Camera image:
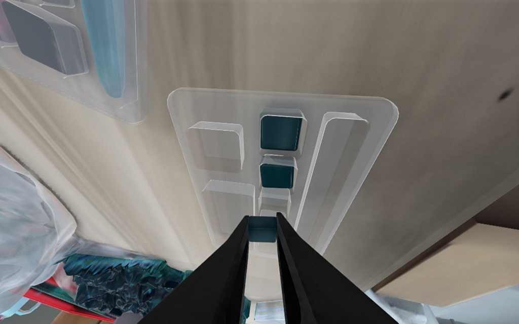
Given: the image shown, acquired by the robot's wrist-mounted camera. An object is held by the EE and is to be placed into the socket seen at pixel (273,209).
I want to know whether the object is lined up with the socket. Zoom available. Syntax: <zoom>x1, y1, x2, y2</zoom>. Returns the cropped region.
<zoom>210, 170, 310, 270</zoom>
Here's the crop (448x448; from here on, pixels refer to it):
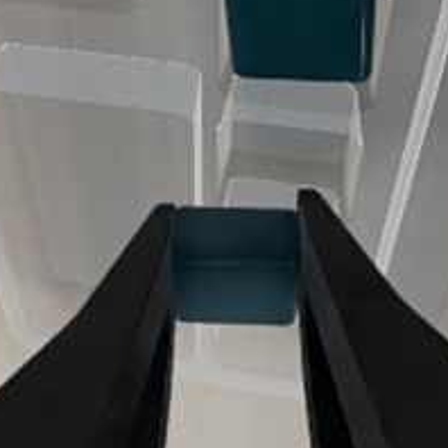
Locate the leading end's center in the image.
(235, 237)
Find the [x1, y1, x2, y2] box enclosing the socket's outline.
[214, 119, 367, 231]
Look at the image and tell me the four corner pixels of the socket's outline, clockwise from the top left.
(216, 119), (367, 138), (347, 231), (214, 212)
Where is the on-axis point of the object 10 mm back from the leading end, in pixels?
(234, 297)
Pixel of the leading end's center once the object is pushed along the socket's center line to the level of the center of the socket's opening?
(238, 218)
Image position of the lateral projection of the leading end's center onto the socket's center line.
(283, 198)
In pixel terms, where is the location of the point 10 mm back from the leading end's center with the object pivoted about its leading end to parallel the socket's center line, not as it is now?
(227, 296)
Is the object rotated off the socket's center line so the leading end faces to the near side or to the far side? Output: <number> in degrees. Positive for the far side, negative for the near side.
-1
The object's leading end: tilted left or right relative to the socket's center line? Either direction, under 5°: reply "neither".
left
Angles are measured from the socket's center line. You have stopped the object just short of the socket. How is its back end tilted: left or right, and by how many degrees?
Right, 7°
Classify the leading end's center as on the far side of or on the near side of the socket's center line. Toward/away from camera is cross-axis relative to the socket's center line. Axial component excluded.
far side
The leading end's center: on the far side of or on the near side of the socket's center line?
far side
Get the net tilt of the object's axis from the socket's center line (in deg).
7
